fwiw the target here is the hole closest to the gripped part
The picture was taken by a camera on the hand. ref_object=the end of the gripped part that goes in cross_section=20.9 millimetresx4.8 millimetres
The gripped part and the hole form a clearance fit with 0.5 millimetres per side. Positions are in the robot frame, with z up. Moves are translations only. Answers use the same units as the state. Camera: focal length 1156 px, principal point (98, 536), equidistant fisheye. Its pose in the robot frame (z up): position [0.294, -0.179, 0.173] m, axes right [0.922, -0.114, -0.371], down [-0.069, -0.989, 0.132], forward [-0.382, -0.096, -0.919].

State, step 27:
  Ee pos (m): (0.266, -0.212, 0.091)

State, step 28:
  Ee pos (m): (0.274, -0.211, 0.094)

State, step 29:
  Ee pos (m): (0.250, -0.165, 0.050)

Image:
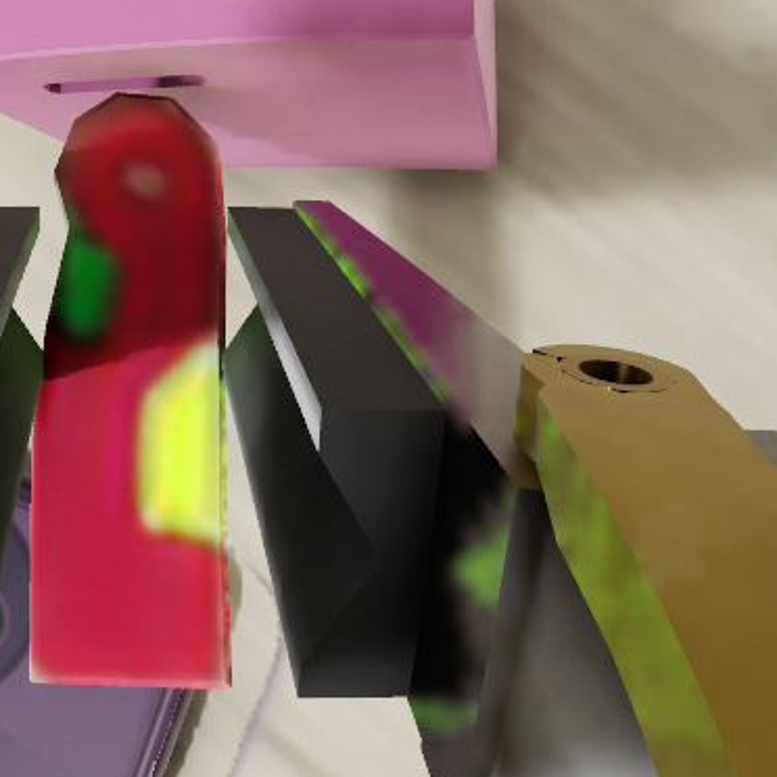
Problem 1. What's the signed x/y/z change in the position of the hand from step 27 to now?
(-0.016, 0.047, -0.041)

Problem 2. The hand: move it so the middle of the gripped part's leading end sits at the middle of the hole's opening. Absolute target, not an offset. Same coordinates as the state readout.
(0.247, -0.162, 0.047)
